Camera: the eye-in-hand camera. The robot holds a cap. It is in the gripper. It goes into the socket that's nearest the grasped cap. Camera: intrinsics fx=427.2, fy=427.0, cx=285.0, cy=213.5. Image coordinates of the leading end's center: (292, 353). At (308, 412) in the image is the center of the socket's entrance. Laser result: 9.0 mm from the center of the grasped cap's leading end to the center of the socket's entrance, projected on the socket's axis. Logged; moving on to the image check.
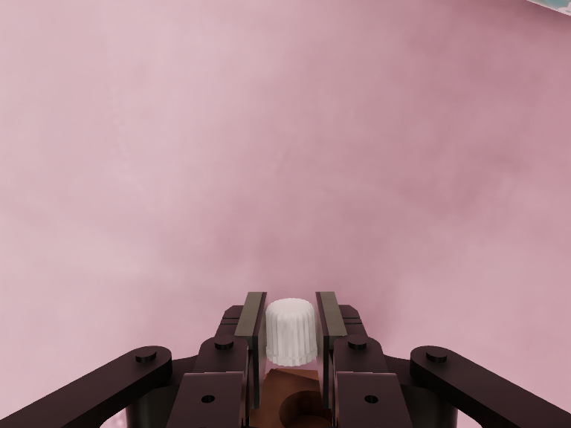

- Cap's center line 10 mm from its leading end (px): (290, 325)
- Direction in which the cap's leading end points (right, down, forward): [0.05, 0.98, 0.18]
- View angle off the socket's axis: 45 deg
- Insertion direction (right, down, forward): [0.04, 0.94, 0.34]
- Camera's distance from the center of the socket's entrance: 14.5 cm
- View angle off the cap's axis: 62 deg
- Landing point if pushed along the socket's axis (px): (293, 374)
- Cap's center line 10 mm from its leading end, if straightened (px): (290, 327)
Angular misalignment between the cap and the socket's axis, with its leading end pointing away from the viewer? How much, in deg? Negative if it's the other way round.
-10
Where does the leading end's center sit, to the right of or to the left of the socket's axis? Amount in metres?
0.0046 m left
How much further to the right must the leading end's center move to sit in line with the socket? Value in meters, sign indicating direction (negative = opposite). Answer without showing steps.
0.0046
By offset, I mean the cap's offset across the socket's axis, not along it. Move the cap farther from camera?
No
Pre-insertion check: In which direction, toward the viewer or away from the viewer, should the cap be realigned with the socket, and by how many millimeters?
Toward the viewer, 16.8 mm
